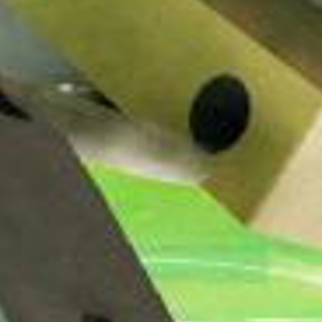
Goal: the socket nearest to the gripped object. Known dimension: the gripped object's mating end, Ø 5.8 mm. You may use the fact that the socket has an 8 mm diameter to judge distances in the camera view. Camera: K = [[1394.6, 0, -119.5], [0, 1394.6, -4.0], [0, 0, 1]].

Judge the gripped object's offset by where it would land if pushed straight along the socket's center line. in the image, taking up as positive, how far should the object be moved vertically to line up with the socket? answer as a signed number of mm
+6.0 mm

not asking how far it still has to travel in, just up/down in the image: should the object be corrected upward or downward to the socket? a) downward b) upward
b

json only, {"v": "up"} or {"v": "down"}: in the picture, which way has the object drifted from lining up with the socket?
{"v": "down"}

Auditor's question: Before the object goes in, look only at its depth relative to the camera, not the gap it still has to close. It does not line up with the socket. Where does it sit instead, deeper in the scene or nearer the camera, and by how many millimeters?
Nearer the camera, 1.9 mm
